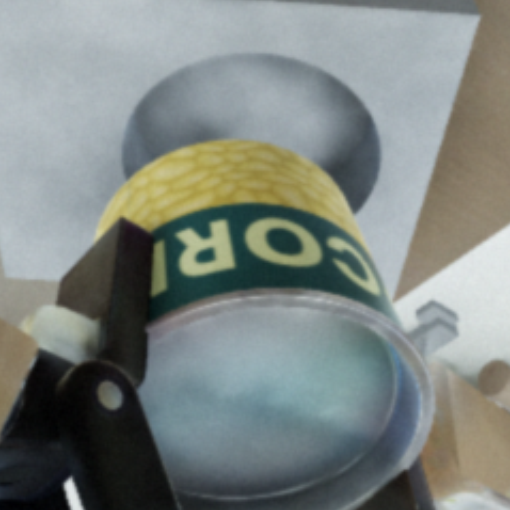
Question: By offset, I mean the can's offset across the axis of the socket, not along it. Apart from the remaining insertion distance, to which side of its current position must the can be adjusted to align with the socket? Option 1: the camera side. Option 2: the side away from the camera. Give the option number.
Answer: 1
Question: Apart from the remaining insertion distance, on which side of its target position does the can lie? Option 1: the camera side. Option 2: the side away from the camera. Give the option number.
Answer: 2
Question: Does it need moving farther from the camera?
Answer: No.
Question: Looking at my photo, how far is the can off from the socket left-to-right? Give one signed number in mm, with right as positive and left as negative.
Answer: -5 mm
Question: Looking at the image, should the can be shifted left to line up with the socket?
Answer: No
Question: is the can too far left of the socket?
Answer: yes
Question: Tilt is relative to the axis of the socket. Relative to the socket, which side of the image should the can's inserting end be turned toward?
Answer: Right
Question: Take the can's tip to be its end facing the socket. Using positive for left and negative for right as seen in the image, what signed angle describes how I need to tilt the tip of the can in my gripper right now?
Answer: -8.0°
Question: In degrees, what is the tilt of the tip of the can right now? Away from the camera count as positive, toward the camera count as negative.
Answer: +10.1°
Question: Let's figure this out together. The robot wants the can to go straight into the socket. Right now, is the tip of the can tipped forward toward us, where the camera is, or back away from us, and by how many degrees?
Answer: Back away from us, 10.1 degrees.
